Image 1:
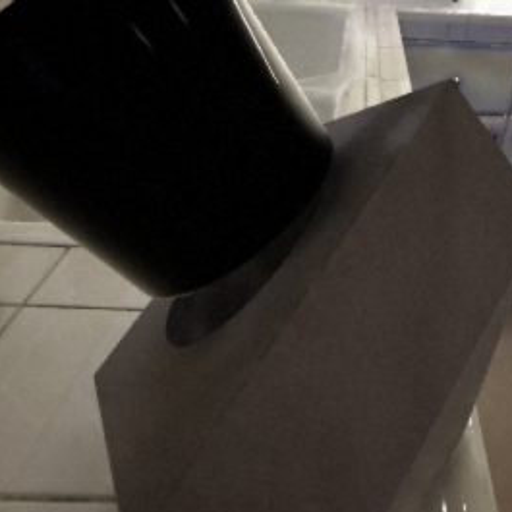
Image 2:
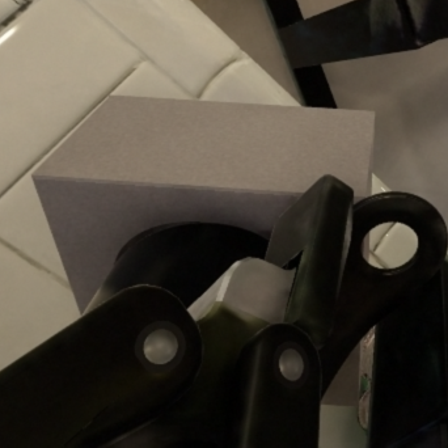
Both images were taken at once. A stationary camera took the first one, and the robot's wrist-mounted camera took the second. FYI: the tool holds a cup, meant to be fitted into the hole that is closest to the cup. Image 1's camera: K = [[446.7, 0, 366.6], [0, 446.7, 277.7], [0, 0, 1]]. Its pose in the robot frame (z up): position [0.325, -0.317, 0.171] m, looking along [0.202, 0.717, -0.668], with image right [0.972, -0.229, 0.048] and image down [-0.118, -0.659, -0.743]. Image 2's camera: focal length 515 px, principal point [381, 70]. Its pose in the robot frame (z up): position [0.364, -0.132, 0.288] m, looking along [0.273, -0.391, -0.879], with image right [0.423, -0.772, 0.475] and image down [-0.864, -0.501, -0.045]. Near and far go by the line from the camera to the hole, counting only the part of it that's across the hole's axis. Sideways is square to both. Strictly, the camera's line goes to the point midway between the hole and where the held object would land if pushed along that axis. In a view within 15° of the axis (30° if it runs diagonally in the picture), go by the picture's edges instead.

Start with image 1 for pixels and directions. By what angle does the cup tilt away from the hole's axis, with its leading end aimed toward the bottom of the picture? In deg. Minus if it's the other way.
9
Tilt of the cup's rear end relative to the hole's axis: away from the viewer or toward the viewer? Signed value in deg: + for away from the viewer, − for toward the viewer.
-5
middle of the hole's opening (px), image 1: [243, 241]
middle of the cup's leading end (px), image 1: [240, 213]
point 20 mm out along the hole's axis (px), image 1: [188, 200]
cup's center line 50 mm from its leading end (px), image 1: [102, 59]
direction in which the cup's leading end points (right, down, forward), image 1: [0.50, 0.65, 0.57]
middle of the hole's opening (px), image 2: [212, 295]
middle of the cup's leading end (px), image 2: [211, 300]
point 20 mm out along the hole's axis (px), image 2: [192, 346]
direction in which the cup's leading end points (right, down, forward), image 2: [-0.07, -0.35, 0.94]
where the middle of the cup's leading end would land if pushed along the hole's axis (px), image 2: [217, 285]
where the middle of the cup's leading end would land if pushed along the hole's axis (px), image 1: [257, 226]
